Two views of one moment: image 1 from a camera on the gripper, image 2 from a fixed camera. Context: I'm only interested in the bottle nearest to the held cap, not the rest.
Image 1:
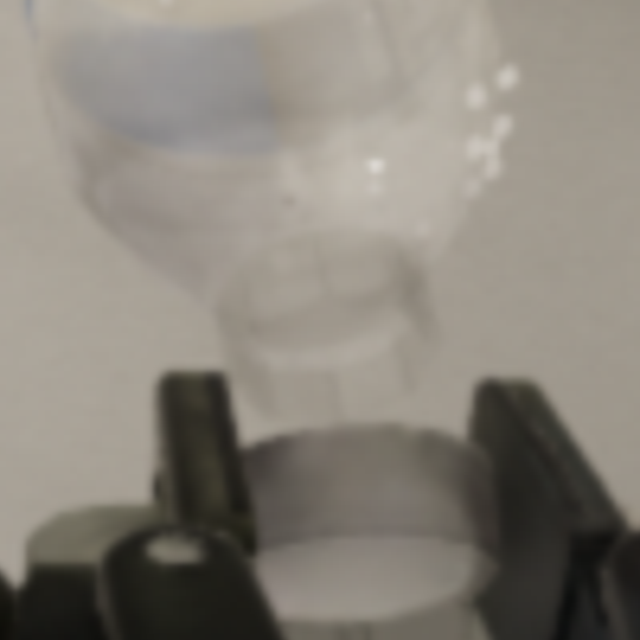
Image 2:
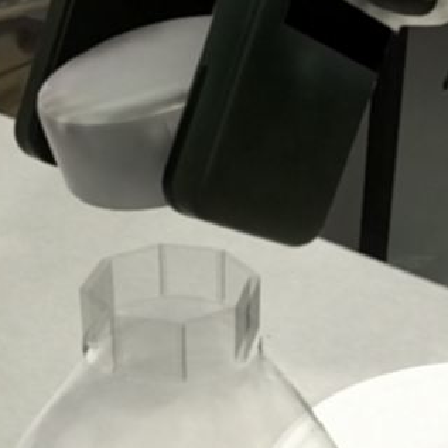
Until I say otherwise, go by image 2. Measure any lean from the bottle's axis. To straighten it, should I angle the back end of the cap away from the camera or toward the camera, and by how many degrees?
Away from the camera, 5 degrees

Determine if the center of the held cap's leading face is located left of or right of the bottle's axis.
right

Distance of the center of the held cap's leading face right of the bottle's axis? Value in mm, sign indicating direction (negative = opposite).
1.3

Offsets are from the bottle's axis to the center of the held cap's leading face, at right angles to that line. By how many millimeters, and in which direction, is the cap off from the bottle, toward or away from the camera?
3.2 mm away from the camera

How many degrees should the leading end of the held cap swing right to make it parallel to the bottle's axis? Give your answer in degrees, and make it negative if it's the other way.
-14

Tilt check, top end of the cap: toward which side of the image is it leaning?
Left

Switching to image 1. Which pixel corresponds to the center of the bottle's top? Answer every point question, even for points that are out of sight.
(335, 363)

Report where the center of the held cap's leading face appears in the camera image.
(350, 474)

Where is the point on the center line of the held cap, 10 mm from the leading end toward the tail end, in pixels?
(355, 566)

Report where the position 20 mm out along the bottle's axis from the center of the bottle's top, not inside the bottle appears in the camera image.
(367, 513)

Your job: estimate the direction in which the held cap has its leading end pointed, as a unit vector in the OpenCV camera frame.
[0.03, -0.86, 0.51]

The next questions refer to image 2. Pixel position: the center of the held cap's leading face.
(177, 151)

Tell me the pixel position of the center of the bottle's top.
(170, 282)

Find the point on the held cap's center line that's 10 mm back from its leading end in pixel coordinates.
(155, 78)

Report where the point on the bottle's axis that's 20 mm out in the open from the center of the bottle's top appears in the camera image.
(166, 138)

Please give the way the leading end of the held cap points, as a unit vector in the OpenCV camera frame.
[0.24, 0.77, 0.59]

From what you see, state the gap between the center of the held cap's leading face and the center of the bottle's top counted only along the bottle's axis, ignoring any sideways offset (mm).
17.0 mm

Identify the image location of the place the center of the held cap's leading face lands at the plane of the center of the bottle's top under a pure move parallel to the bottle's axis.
(180, 270)

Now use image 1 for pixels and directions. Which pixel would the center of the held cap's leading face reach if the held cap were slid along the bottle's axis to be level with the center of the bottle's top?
(324, 346)

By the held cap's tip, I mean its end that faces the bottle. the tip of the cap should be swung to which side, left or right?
left

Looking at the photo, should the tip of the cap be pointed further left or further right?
It should be pointed further left.

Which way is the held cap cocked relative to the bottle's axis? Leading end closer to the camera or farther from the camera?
closer

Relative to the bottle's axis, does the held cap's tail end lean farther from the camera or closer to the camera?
farther

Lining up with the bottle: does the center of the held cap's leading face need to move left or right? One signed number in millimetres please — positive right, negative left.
0.8
